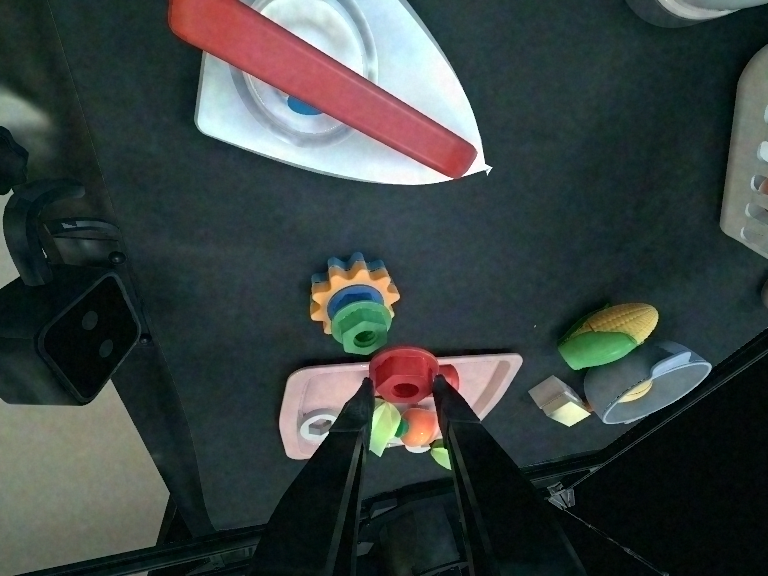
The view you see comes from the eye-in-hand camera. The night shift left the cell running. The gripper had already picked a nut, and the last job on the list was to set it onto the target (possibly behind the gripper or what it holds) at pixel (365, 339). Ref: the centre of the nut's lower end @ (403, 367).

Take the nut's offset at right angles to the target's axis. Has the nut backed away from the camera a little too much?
Yes
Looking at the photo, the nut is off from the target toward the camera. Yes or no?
No
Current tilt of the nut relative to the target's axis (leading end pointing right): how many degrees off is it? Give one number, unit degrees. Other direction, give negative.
14
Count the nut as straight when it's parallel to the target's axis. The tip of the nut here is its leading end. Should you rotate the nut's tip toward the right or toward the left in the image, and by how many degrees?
Toward the left, 14°
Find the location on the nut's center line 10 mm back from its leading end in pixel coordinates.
(404, 385)
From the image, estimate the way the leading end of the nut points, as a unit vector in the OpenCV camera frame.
[0.00, -0.66, 0.75]
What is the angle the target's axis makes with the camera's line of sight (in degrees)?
49
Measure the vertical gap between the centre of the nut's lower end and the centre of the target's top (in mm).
19.8
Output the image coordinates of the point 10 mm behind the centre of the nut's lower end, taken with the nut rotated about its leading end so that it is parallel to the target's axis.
(409, 384)
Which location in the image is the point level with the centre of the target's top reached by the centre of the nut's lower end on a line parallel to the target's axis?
(393, 337)
